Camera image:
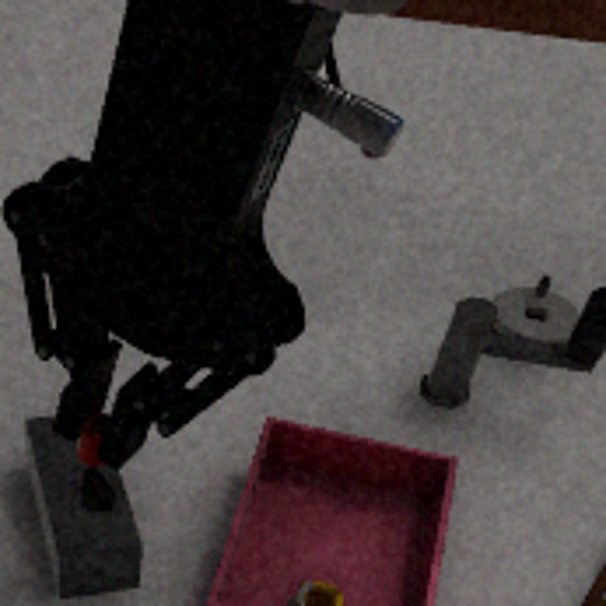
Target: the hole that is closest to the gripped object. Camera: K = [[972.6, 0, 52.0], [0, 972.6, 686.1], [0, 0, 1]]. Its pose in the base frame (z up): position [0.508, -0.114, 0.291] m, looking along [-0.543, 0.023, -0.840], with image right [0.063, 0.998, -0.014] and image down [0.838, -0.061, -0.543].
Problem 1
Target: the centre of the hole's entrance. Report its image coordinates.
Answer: (95, 489)

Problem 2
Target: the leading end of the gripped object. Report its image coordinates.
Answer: (91, 442)

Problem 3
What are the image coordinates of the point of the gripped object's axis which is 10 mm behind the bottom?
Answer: (96, 423)

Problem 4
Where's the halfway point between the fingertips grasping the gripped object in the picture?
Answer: (96, 441)

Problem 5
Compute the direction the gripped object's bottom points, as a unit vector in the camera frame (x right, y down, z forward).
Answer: [-0.13, 0.44, 0.89]

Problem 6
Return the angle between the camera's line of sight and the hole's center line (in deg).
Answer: 44.4°

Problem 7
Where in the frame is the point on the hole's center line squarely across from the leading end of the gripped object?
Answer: (97, 438)

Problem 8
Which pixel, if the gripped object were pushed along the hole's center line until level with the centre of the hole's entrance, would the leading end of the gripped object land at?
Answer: (90, 494)

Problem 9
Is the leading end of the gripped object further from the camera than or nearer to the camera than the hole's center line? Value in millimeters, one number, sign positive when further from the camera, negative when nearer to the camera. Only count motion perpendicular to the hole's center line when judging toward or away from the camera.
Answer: -2.5

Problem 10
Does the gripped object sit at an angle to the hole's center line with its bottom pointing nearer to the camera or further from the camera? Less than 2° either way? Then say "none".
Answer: further

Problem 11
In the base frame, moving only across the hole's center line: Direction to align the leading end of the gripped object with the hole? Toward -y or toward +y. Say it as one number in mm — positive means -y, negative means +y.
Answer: -2.4

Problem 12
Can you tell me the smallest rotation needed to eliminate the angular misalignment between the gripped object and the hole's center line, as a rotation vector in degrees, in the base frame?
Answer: [8, -7, 0]

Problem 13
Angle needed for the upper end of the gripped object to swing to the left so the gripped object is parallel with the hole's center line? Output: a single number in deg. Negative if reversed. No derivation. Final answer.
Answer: +8.4

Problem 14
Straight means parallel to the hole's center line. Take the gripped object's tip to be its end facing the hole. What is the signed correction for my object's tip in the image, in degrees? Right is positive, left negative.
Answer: 8.4°

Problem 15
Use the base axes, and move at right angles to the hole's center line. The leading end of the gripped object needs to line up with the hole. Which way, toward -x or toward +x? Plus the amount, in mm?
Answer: -x, 2.3 mm

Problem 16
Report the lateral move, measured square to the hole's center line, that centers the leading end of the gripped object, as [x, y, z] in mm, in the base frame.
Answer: [-2.3, 2.4, 0.0]
